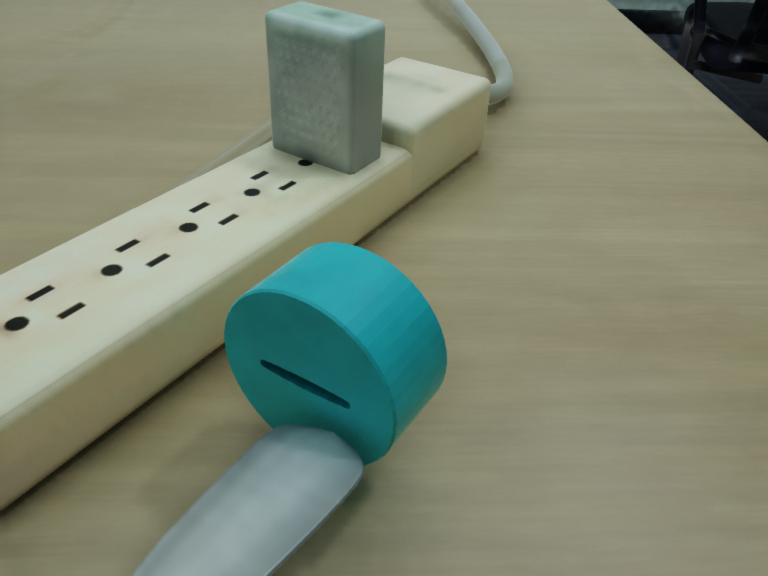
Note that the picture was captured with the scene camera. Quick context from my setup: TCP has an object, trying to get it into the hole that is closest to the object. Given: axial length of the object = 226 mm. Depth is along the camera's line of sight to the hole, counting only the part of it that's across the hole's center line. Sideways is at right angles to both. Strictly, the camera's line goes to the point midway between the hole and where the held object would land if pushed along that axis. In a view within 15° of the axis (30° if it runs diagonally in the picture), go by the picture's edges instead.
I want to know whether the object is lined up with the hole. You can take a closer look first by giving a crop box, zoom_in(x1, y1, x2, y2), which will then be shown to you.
zoom_in(50, 206, 420, 576)
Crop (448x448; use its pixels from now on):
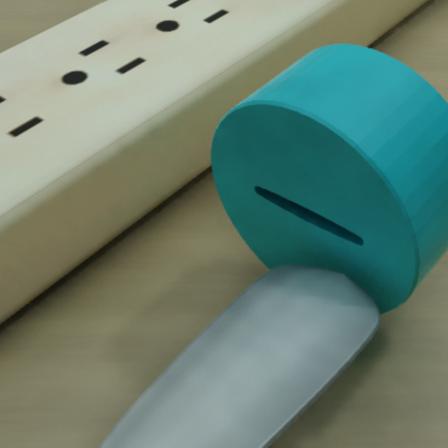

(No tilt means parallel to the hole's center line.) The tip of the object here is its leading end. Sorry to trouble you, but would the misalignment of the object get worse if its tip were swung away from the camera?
Yes

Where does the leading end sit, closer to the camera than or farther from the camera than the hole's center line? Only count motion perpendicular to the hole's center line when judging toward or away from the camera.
farther

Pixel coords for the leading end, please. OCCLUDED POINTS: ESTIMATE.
(343, 277)

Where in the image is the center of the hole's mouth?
(307, 215)

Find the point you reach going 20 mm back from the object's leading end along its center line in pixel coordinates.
(269, 354)

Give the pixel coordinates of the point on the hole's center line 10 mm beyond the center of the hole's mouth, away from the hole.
(269, 250)

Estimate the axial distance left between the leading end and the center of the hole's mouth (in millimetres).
2.0

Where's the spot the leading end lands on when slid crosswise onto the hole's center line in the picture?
(300, 221)

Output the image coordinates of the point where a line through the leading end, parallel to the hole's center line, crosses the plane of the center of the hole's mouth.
(350, 270)
